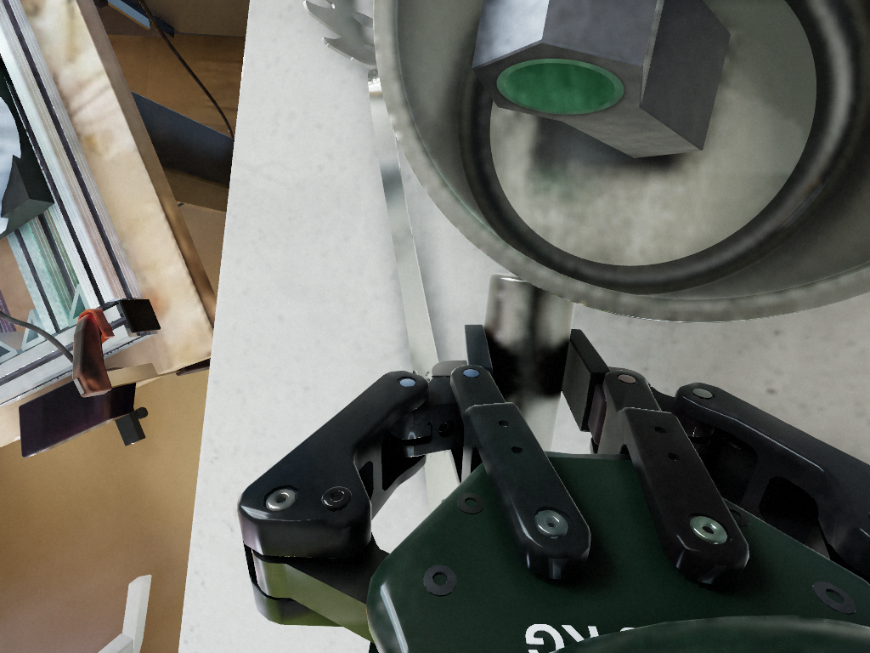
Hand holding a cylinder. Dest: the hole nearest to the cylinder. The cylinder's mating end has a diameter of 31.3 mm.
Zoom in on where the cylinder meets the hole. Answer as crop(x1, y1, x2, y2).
crop(380, 0, 840, 460)
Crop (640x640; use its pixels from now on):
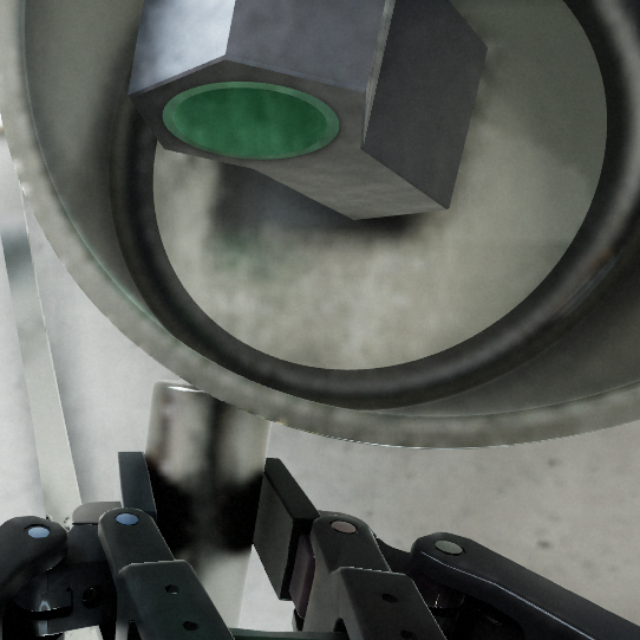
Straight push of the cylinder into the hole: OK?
Not yet. Swing the cylinder's rear end 3° left and 4° towards the camera, pivoting on its leading end. Move the cylinder 4.1 mm left and 7.3 mm towards the camera. Then push it straight in.
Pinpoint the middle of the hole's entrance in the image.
(247, 125)
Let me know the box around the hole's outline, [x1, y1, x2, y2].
[172, 87, 327, 155]
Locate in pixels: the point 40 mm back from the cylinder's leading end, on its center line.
(193, 532)
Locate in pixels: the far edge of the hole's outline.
(242, 154)
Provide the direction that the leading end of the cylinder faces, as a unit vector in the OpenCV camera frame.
[0.10, -0.98, -0.18]
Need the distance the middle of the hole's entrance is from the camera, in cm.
16.7 cm
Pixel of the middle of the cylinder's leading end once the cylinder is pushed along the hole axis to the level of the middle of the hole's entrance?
(262, 139)
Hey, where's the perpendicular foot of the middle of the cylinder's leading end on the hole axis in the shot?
(197, 382)
